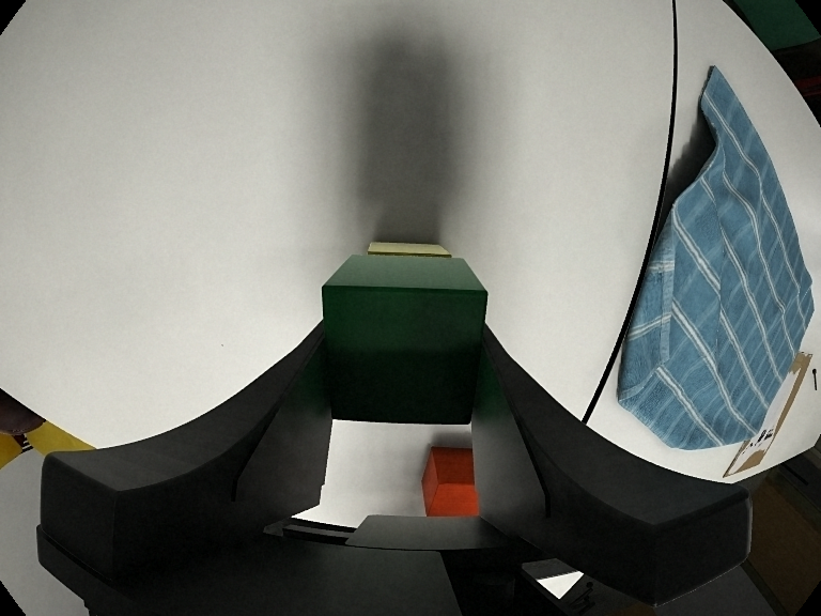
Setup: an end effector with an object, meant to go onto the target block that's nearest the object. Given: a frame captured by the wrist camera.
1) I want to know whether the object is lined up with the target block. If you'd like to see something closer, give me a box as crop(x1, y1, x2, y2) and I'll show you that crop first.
crop(290, 200, 490, 400)
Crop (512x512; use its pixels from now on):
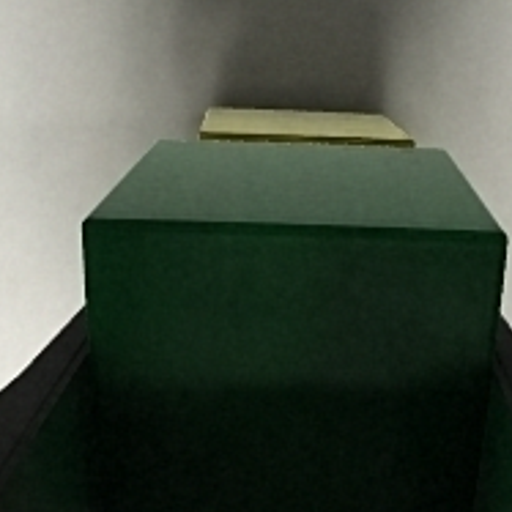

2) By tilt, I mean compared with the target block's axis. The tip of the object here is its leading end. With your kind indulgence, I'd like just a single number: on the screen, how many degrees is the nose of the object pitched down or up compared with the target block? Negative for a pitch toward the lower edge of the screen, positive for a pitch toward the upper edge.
+2°

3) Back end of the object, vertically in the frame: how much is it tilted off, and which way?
2°, down

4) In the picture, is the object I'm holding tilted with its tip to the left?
No

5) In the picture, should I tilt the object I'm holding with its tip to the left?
Yes

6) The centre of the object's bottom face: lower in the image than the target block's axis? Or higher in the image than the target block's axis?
Higher

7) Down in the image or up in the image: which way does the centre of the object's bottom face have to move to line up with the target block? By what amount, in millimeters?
Down, 6 mm

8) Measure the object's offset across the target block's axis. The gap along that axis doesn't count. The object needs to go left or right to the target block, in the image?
Right

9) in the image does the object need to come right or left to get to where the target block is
right

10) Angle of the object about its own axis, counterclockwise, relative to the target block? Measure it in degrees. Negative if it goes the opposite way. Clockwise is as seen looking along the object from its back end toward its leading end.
1

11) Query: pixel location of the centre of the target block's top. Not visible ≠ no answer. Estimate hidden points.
(303, 241)

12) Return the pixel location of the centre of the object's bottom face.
(297, 281)

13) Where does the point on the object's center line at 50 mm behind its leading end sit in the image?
(288, 419)

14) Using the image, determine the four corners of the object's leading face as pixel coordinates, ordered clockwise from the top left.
(154, 138), (448, 148), (425, 409), (161, 400)

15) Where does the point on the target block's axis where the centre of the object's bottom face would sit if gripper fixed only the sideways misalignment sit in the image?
(320, 313)

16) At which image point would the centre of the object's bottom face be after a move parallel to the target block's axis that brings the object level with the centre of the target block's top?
(284, 216)
